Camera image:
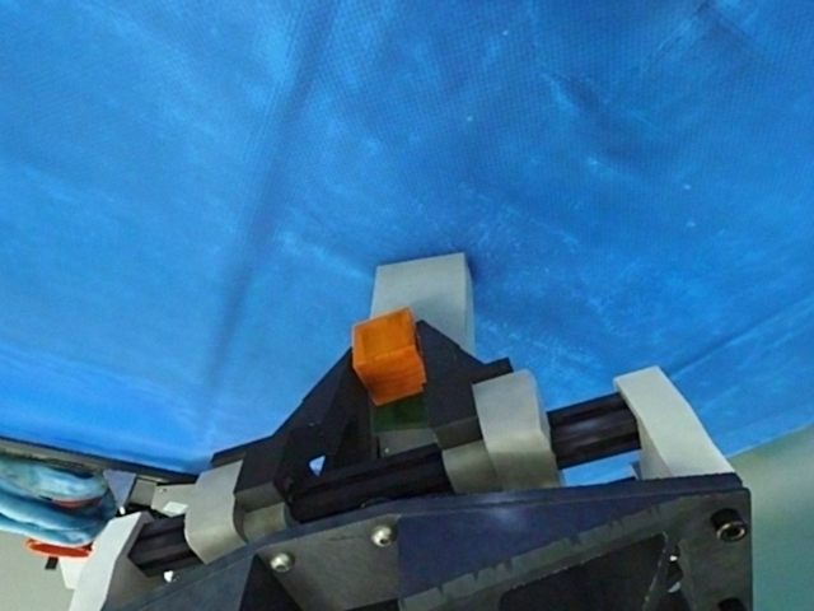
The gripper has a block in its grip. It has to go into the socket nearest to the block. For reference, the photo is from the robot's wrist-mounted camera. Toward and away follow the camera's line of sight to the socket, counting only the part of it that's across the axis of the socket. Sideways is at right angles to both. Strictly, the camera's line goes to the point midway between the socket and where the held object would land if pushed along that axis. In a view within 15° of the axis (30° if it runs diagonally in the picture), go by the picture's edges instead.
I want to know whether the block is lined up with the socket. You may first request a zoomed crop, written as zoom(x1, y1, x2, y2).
zoom(320, 290, 480, 450)
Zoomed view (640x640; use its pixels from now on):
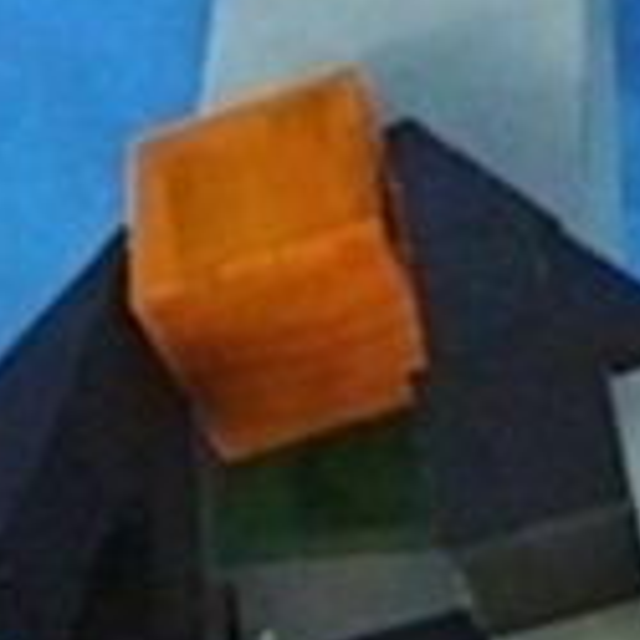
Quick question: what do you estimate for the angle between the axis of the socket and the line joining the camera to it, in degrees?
34°
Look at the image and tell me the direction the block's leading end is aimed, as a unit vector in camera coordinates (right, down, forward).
[0.33, 0.74, 0.59]
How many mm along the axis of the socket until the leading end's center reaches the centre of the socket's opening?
4.3 mm
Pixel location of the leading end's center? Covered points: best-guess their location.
(332, 340)
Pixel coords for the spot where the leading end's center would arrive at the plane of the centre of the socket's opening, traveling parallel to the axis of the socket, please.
(343, 361)
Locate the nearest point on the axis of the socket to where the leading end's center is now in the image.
(360, 393)
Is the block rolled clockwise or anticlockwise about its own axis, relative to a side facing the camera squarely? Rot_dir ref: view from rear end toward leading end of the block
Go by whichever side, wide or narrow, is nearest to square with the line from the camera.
Clockwise
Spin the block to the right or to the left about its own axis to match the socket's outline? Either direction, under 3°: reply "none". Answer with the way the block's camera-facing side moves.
Left
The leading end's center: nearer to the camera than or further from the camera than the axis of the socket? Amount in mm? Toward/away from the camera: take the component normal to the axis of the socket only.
Further, 7.7 mm
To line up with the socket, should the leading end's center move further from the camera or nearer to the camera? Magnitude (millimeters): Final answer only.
Nearer, 7.7 mm
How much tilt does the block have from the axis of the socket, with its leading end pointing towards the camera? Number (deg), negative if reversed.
10
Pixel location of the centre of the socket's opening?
(371, 414)
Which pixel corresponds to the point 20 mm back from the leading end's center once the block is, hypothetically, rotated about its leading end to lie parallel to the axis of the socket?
(275, 233)
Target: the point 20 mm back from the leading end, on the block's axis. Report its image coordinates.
(264, 210)
